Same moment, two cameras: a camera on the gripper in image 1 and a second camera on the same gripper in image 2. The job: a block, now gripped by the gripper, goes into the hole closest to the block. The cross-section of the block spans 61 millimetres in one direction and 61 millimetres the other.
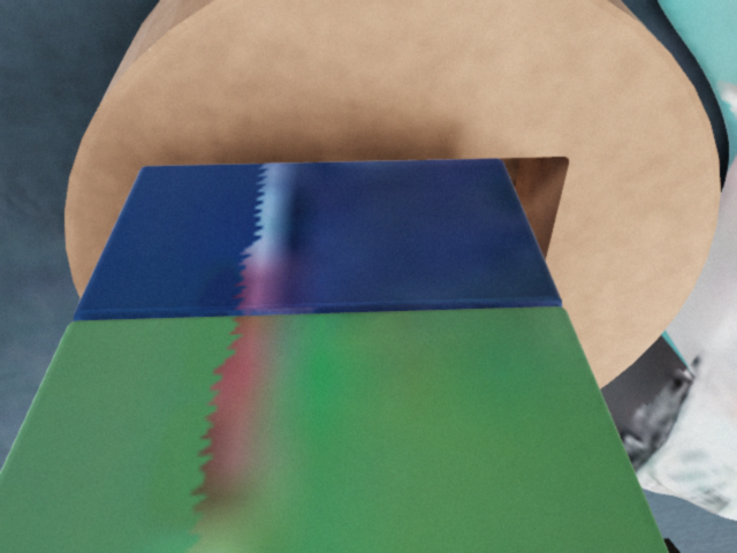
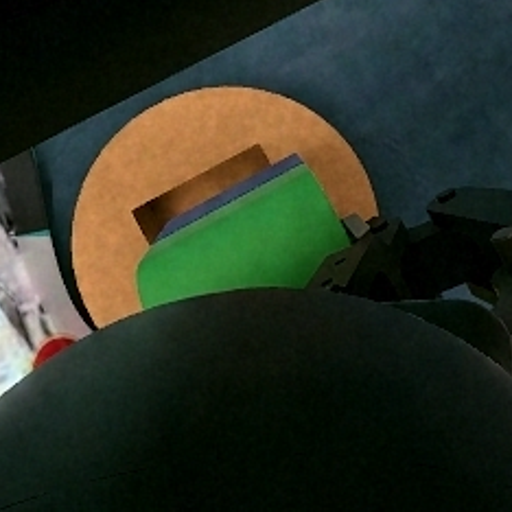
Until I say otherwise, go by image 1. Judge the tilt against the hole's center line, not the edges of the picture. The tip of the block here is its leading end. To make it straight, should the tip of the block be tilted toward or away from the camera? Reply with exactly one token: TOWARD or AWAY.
TOWARD
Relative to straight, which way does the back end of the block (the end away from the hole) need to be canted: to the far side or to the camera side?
Far side
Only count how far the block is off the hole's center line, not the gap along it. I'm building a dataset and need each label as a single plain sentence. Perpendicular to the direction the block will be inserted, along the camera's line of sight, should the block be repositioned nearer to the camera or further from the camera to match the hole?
It should be repositioned further from the camera.
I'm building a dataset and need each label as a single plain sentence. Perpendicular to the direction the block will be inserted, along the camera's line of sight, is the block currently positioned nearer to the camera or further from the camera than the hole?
It is positioned nearer to the camera.
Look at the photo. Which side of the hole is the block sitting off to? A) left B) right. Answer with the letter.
A
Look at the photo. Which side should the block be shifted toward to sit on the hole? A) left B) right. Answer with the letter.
B
